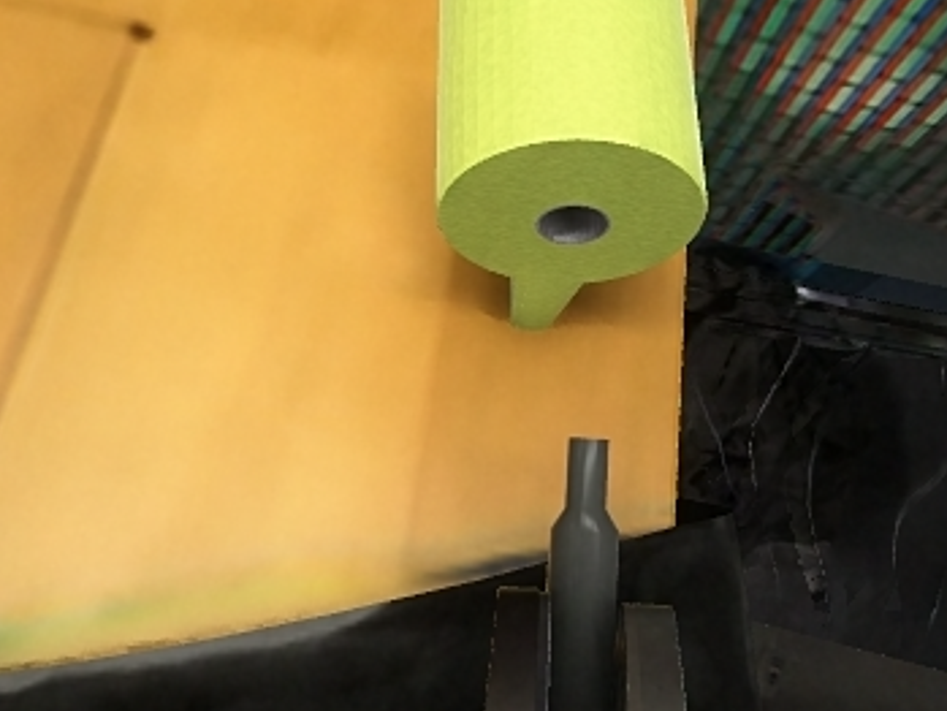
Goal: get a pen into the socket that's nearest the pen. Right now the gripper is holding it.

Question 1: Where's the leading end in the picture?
(588, 438)
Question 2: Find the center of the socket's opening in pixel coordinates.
(573, 225)
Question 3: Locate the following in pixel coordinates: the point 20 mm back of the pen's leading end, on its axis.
(581, 578)
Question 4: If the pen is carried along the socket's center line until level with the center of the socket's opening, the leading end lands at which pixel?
(577, 217)
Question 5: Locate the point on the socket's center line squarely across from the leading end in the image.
(583, 442)
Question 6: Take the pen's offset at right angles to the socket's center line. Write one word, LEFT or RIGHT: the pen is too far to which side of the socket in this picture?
RIGHT
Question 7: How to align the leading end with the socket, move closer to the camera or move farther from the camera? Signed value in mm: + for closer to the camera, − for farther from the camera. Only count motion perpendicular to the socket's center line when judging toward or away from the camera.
-2.4
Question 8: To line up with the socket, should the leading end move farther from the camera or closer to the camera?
farther
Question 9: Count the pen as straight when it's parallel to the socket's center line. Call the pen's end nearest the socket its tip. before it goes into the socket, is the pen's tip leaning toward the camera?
yes
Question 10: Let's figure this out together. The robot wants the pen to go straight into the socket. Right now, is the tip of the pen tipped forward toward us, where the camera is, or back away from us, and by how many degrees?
Forward toward us, 11 degrees.
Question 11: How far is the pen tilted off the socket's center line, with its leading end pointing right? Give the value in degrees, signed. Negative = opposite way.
+6
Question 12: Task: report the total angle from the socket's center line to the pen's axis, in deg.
12
